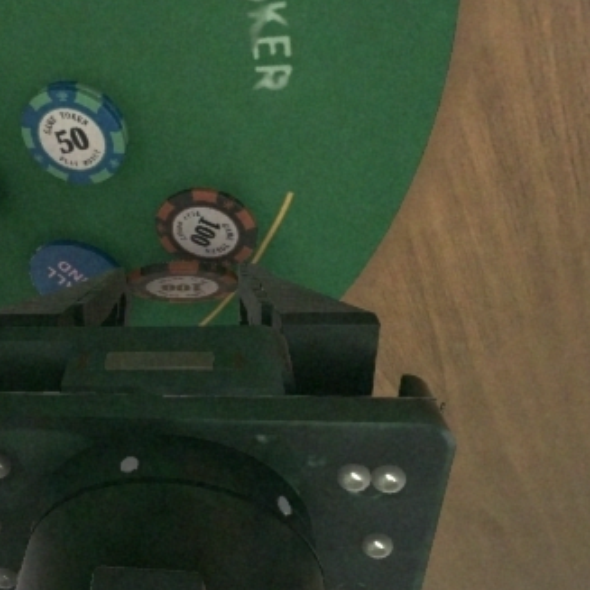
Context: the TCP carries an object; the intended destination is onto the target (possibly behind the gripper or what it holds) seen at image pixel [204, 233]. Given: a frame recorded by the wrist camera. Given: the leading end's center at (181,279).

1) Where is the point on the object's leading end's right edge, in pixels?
(237,280)

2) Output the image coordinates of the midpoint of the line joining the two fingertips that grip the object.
(182,280)

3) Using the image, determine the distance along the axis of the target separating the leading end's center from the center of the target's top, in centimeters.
2.61

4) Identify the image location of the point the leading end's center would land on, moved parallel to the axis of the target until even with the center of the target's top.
(196,232)

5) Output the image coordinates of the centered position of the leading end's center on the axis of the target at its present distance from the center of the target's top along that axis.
(190,280)

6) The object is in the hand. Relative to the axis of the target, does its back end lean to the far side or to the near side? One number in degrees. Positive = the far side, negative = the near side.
+24

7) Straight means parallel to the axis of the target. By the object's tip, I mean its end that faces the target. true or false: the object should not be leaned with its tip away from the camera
false

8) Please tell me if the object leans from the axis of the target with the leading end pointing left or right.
left

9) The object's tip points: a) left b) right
a

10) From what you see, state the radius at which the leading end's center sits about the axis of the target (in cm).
0.32
